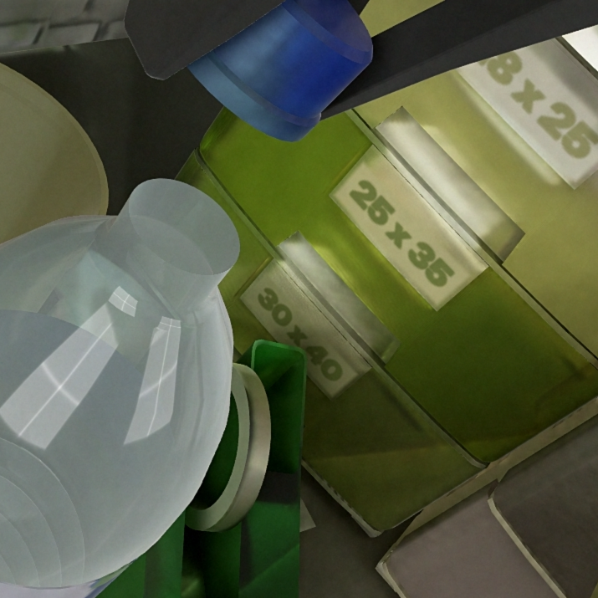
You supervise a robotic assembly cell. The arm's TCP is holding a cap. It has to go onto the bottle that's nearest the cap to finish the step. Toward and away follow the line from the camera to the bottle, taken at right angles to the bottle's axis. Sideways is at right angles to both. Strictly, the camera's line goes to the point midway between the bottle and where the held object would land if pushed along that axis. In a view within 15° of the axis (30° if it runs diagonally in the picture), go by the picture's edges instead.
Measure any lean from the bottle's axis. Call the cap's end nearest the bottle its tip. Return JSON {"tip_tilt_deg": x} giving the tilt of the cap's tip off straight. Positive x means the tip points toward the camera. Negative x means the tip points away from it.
{"tip_tilt_deg": 10}
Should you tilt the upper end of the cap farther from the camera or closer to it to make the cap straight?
closer
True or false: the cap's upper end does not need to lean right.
true
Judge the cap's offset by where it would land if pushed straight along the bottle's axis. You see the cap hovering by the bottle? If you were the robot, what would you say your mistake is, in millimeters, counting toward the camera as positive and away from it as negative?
-5.2 mm
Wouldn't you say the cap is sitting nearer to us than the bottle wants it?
No
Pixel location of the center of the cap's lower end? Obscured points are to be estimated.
(236, 69)
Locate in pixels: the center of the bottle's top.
(185, 225)
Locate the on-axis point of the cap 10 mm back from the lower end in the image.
(272, 29)
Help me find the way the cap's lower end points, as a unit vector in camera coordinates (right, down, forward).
[-0.63, 0.57, 0.52]
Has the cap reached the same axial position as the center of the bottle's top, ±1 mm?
no
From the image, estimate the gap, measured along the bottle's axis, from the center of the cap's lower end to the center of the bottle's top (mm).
33.4
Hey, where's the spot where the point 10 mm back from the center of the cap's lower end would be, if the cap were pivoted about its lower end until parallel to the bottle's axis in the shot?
(264, 27)
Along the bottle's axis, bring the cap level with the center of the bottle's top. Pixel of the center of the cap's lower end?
(160, 189)
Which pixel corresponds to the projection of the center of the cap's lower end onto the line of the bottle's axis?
(267, 108)
